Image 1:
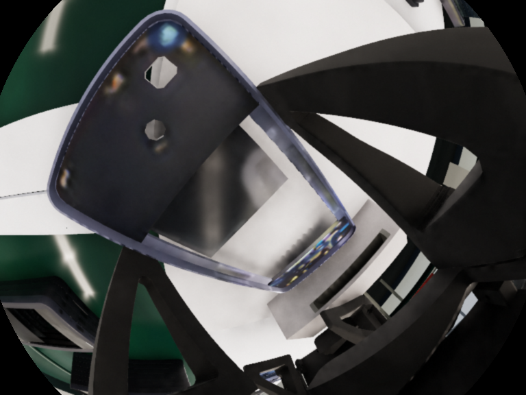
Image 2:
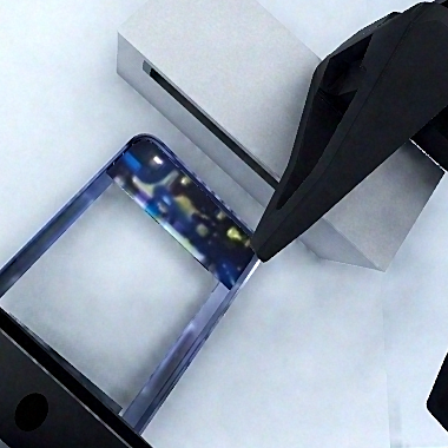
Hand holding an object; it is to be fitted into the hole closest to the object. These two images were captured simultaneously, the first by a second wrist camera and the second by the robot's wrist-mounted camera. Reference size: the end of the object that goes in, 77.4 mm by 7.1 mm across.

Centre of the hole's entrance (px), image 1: [350, 272]
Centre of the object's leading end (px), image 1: [319, 261]
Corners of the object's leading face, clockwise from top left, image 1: [285, 284], [348, 228], [354, 234], [289, 291]
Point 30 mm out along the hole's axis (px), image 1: [338, 263]
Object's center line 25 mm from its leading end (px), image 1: [306, 254]
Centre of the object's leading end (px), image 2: [206, 187]
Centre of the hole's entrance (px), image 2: [223, 137]
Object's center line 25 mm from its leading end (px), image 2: [169, 231]
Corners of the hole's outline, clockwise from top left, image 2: [151, 67], [301, 203], [291, 204], [149, 75]
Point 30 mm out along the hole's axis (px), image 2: [174, 194]
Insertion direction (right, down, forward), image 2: [0.65, -0.71, 0.28]
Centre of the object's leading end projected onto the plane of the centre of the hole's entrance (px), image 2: [227, 162]
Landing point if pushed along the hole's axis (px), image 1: [326, 266]
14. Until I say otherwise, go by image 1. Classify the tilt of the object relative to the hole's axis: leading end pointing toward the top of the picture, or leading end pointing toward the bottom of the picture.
Up
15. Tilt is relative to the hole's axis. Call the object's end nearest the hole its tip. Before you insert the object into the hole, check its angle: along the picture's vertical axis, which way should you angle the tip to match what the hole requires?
Down
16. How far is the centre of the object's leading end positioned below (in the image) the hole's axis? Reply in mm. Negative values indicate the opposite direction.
-12
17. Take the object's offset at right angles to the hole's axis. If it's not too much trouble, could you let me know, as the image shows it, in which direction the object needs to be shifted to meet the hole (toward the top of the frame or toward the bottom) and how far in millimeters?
Toward the bottom of the frame, 12 mm
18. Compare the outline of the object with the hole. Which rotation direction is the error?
Clockwise
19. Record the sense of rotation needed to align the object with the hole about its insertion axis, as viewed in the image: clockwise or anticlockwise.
anticlockwise
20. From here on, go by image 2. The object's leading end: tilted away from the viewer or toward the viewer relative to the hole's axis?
Away
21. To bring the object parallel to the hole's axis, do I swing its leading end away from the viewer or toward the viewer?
Toward
